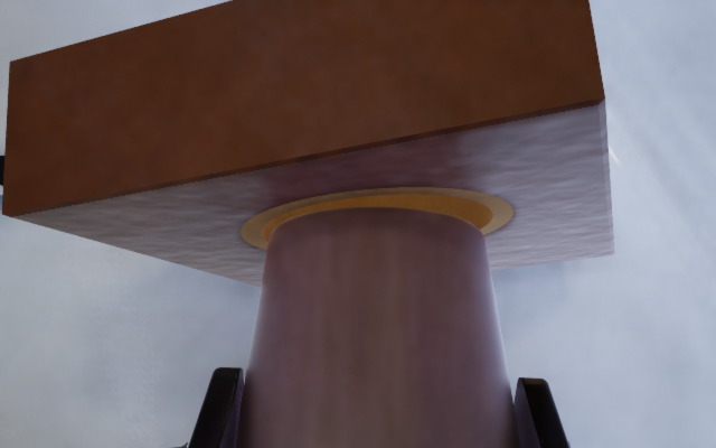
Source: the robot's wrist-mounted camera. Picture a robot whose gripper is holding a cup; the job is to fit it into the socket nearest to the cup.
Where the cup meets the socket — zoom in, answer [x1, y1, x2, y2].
[160, 18, 590, 448]
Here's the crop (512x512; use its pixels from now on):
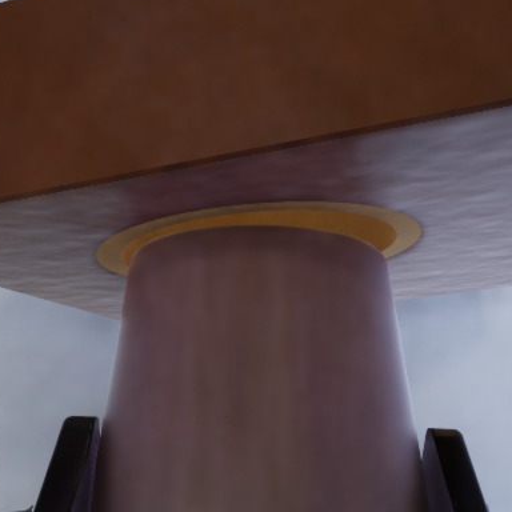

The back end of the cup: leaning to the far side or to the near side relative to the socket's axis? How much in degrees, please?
1° to the near side

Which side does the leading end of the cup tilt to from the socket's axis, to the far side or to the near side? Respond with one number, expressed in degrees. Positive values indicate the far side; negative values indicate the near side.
1

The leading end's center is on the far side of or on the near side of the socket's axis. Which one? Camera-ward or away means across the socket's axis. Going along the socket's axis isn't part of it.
Near side

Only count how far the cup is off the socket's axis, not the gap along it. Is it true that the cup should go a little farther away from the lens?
Yes

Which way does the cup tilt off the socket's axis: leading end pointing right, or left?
Right

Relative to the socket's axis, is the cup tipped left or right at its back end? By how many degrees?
5° left

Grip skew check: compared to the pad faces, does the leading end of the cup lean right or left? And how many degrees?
1° left

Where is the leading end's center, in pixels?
[258, 258]

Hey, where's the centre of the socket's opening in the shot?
[258, 250]

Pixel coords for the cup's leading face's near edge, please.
[255, 221]

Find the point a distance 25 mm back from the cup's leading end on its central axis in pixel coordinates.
[257, 370]

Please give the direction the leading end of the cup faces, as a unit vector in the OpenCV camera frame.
[0.01, -0.96, 0.27]

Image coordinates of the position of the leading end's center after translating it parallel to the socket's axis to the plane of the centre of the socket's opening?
[257, 244]
